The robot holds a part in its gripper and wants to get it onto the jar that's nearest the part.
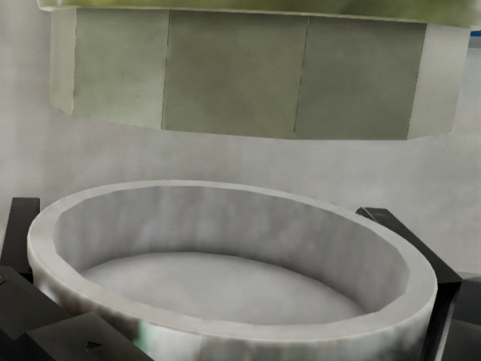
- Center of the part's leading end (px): [224, 239]
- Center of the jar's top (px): [239, 113]
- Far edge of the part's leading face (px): [231, 182]
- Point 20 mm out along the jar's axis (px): [227, 220]
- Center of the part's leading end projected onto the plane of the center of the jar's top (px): [238, 113]

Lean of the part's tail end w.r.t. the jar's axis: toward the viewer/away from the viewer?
Away

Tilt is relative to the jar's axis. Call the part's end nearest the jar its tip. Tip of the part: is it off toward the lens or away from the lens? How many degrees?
Toward the lens, 5°

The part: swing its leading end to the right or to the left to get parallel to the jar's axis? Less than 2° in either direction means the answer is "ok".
ok
